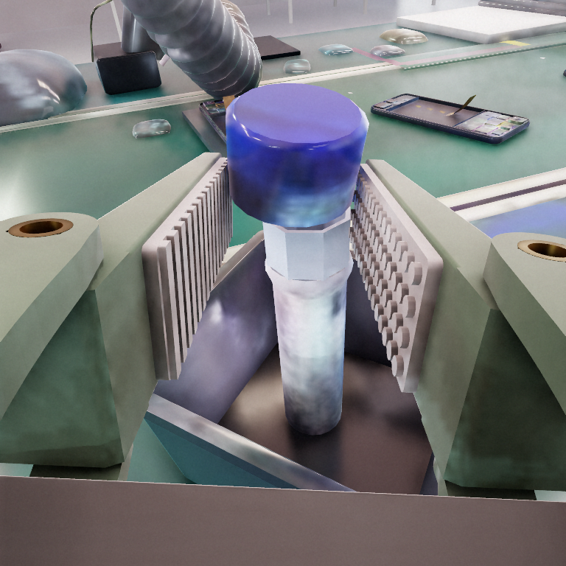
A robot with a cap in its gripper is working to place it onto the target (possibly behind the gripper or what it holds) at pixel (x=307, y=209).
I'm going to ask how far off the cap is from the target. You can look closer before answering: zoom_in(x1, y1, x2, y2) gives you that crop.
zoom_in(160, 40, 430, 310)
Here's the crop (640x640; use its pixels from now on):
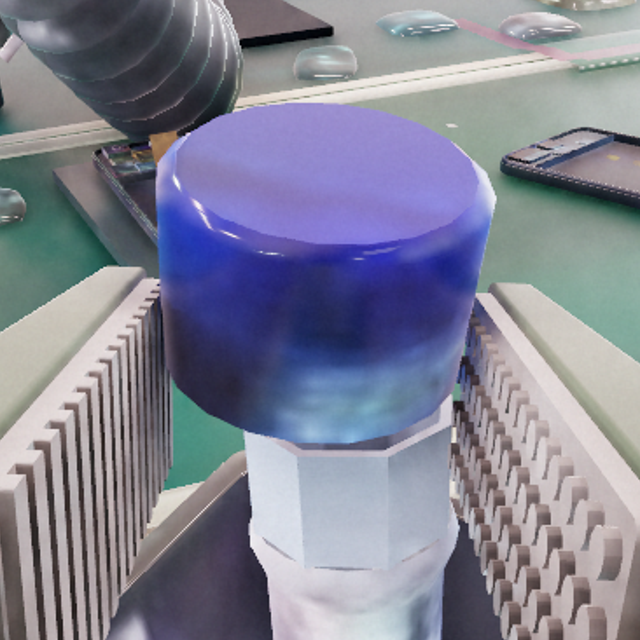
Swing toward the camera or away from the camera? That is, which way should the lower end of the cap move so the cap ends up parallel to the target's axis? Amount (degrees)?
Toward, 8°
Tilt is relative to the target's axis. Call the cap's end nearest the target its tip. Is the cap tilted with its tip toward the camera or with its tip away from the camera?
It's tilted 8° with its tip away from the camera.
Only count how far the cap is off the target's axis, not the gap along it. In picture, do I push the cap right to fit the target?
Yes
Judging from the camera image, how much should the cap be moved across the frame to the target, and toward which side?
4.4 mm toward the right
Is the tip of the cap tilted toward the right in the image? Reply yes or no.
no
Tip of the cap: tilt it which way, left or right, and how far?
7° to the right
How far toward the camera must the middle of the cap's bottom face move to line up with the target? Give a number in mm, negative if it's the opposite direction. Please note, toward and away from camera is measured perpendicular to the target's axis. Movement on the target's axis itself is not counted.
-11.6
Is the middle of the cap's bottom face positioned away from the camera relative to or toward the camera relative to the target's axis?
Toward
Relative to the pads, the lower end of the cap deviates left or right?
Left
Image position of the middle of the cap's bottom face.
[311, 347]
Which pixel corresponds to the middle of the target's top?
[349, 402]
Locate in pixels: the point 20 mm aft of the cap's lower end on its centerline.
[326, 182]
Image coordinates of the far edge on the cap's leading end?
[312, 268]
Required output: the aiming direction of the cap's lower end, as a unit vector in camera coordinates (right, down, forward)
[-0.06, 0.68, 0.73]
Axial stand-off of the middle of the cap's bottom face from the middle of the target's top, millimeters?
13.9 mm
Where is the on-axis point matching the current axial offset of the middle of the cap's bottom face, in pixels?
[346, 303]
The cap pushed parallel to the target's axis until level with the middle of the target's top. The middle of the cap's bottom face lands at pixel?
[317, 450]
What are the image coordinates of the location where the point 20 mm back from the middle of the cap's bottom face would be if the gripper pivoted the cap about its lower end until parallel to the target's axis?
[302, 170]
